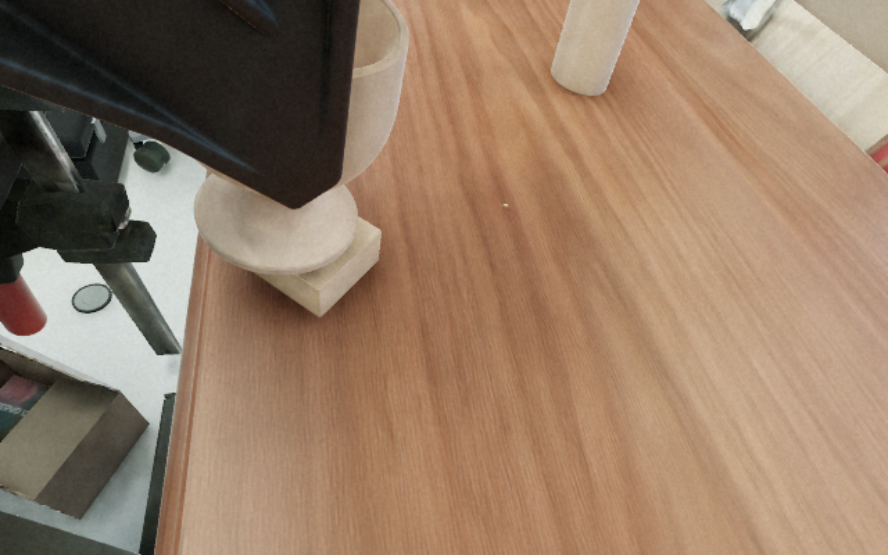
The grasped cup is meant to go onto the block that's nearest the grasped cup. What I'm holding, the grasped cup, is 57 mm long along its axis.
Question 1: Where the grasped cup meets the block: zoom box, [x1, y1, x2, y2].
[10, 60, 420, 470]
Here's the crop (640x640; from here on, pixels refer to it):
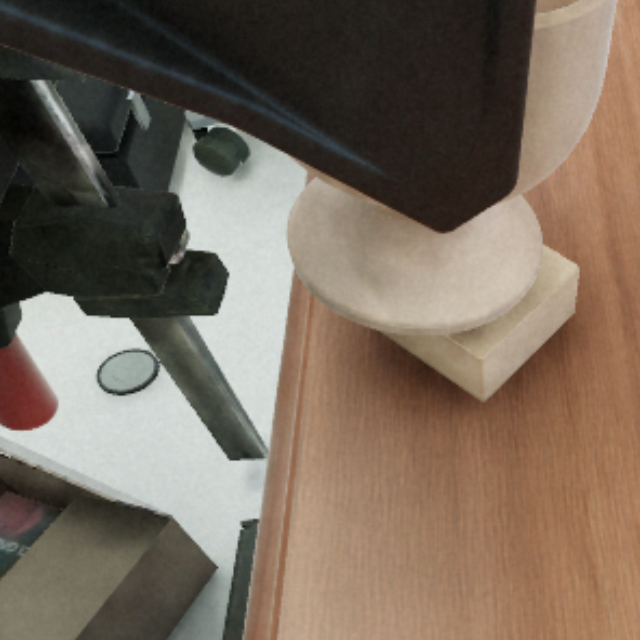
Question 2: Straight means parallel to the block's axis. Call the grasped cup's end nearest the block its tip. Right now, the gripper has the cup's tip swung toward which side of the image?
Left
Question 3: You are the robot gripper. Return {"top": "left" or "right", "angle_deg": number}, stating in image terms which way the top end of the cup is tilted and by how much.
{"top": "right", "angle_deg": 5.2}
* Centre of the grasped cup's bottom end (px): (421, 244)
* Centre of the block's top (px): (472, 269)
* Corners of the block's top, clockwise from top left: (353, 273), (465, 192), (582, 266), (481, 360)
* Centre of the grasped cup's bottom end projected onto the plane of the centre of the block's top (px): (424, 269)
